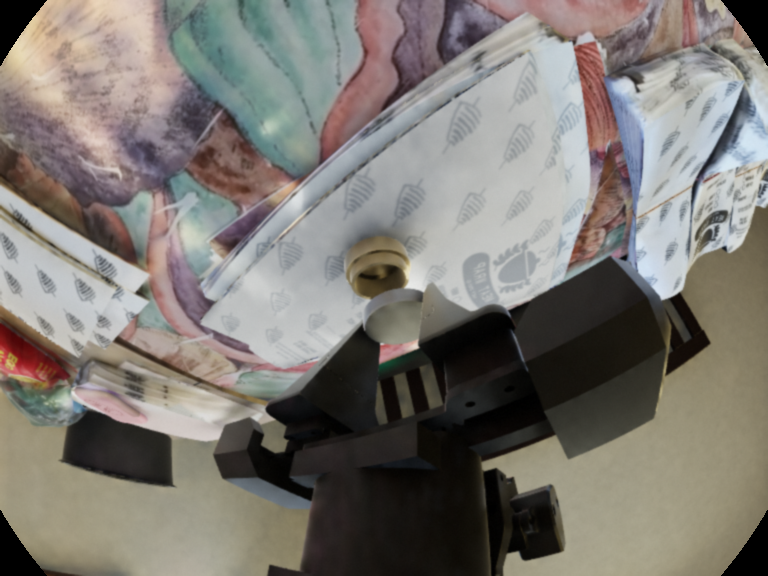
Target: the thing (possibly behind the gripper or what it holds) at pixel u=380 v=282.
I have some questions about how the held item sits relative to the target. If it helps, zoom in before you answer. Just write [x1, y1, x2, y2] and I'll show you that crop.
[320, 230, 470, 380]
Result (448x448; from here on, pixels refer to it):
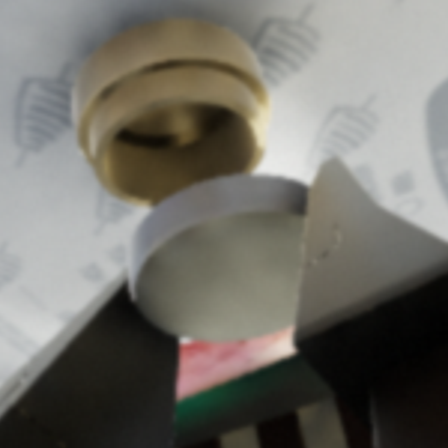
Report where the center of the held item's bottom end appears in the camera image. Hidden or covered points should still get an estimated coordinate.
[235, 247]
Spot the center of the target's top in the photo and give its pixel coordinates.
[180, 155]
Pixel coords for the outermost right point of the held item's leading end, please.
[341, 225]
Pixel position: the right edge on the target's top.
[267, 135]
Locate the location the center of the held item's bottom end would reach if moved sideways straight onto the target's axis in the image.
[200, 244]
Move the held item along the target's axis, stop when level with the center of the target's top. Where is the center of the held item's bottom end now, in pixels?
[213, 159]
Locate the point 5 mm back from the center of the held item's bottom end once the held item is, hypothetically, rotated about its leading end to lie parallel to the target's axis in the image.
[241, 270]
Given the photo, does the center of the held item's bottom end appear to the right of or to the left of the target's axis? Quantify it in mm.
6.0 mm right
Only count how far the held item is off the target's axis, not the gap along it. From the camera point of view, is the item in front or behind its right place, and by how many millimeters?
Behind, 3.6 mm
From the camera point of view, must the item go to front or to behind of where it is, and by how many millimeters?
To front, 3.6 mm
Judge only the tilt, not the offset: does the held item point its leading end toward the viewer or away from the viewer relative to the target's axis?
Away
